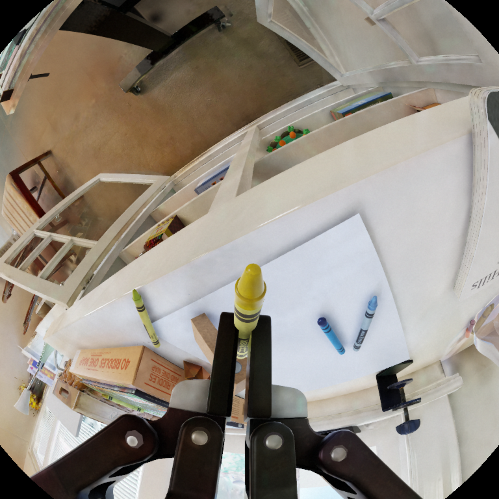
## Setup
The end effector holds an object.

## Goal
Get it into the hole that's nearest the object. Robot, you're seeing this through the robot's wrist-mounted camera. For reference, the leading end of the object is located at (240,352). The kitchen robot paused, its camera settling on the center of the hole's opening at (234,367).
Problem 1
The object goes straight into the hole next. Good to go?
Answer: Not yet. Tilt the object's tail end 13° away from the viewer, pivoting on its leading end. Shift the object 2 mm to the left. Then guide it straight in.
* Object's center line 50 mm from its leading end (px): (244,327)
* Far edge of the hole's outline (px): (235,361)
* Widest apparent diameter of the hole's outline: 13 px
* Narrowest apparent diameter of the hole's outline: 11 px
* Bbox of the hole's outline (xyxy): [228, 361, 241, 373]
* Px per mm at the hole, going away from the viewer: 1.3
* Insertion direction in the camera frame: [-0.10, 0.77, 0.63]
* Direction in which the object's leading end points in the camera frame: [-0.07, 0.62, 0.78]
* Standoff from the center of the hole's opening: 28 mm
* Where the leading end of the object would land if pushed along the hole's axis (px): (238,368)
